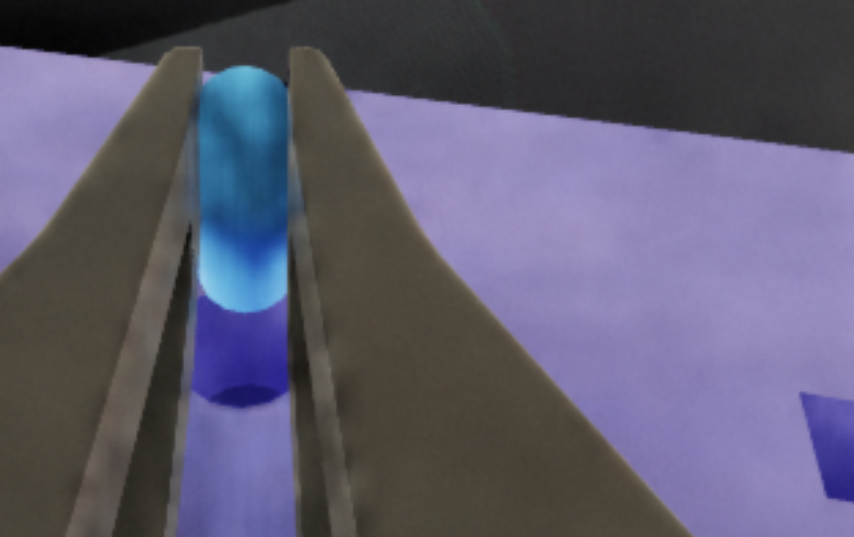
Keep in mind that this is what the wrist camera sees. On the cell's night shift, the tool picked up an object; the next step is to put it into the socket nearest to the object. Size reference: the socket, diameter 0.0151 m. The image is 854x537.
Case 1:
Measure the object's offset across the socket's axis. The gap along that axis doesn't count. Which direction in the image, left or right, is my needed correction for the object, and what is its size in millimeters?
Left, 0.7 mm
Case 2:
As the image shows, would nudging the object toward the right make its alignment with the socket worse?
Yes
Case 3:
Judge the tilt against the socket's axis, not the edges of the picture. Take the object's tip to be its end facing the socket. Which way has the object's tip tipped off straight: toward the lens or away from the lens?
Away from the lens, by 8.7°.
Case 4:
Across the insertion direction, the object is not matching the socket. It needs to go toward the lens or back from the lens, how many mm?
Back from the lens, 4.0 mm.
